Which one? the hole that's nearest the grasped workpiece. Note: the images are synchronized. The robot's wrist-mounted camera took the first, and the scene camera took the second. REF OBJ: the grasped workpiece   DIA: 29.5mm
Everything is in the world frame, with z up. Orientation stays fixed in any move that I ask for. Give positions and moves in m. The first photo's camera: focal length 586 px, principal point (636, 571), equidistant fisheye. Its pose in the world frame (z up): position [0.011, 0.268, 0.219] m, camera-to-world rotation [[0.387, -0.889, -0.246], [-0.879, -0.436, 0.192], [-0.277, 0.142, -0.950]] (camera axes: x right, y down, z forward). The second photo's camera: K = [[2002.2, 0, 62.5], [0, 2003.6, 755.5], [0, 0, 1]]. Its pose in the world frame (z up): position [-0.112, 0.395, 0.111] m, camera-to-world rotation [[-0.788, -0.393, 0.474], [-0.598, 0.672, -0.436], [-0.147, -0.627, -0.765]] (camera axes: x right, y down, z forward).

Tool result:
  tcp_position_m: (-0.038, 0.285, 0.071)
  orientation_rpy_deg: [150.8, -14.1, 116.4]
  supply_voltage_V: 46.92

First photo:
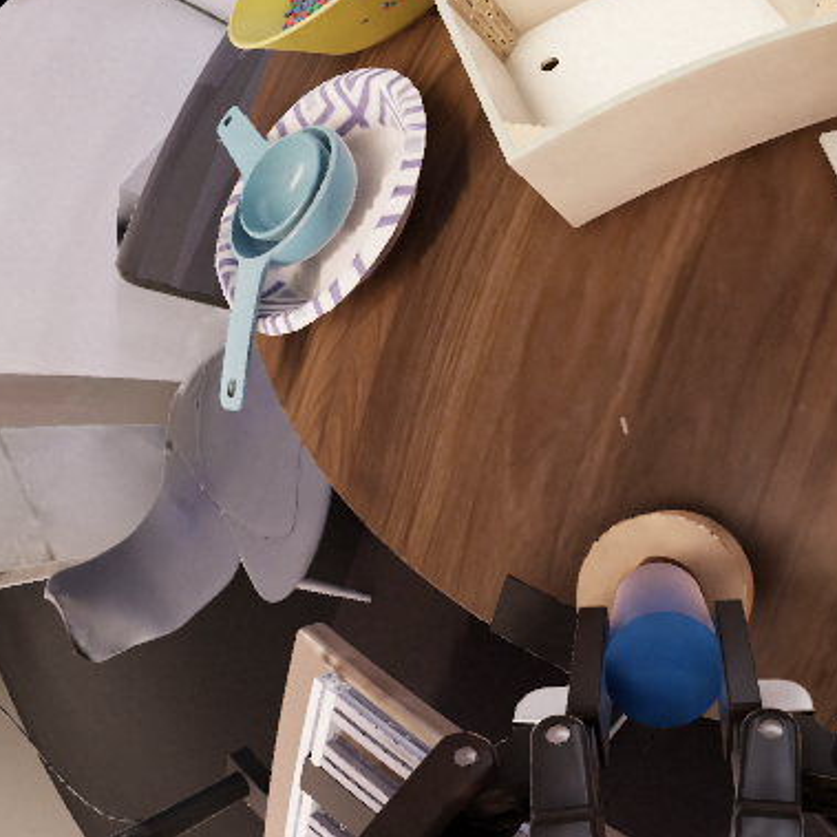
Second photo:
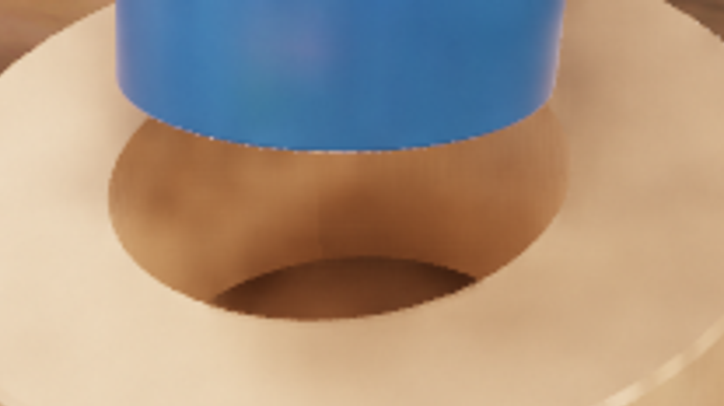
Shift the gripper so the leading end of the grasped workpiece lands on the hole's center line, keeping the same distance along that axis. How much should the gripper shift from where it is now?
(-0.001, 0.002, 0.000)
